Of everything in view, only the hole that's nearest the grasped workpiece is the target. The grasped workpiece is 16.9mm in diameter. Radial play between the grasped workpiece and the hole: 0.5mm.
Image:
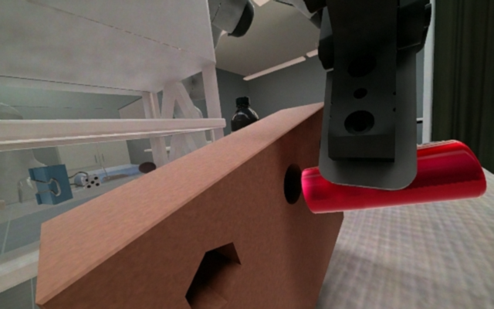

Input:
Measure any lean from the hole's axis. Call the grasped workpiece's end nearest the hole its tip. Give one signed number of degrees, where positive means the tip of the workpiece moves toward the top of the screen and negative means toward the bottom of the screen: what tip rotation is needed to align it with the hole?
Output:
16
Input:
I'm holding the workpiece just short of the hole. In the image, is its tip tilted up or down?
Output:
Down
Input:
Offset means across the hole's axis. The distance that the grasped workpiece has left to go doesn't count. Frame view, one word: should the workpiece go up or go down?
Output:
up
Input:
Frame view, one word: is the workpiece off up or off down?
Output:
down
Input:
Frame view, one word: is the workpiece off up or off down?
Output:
down
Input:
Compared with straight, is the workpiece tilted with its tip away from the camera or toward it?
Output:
It's tilted with its tip toward the camera.
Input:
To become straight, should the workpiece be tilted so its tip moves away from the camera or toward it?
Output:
It should be tilted so its tip moves away from the camera.
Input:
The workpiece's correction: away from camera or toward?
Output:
Away from the camera.
